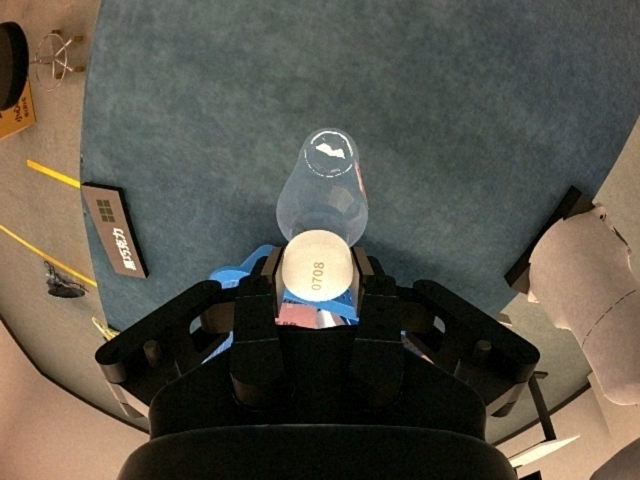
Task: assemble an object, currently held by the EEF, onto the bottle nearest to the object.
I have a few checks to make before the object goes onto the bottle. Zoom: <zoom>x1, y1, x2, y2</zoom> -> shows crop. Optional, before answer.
<zoom>270, 210, 370, 310</zoom>
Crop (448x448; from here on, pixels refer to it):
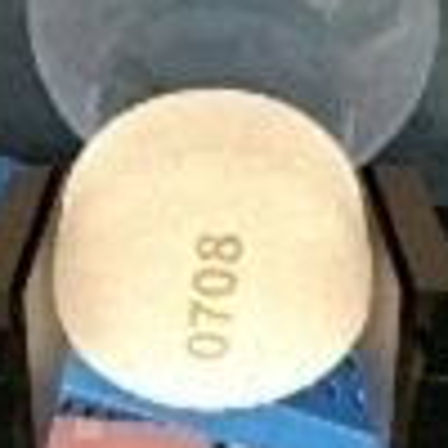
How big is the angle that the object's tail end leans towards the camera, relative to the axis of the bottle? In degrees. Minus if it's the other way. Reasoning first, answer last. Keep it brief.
If it were straight, the object would be seen about 38° from end-on
It's seen about 35° from end-on
Its tail end leans 38 - 35 = 3° closer to the camera, so its leading end points farther from the camera
=> 3
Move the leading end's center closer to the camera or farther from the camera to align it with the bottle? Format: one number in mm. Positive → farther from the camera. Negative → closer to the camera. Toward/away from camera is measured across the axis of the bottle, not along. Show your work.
Leading end at (212, 212), bottle at (215, 161)
Gap along the axis ≈ 4.2 mm
Pushed straight on, it lands at (215, 192)
Its miss has a component of 30.2 px farther from the camera
Scale that way ≈ 6.59 px/mm
Offset = 30.2 / 6.59 = 4.6 mm
=> -4.6
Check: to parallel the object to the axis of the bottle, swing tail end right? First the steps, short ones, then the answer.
Leading end at (212, 212)
10 mm back along its center line: (212, 263)
If it were straight, that would be at (206, 265)
The difference has a component of 6.4 px right
At about 8.73 px/mm, that's 6.4 / 8.73 = 0.7 mm
Its tail end leans asin(0.7 / 10) = 4° that way, so its leading end points left
=> No
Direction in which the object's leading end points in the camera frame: [-0.01, -0.53, 0.85]
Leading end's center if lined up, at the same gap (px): (212, 182)
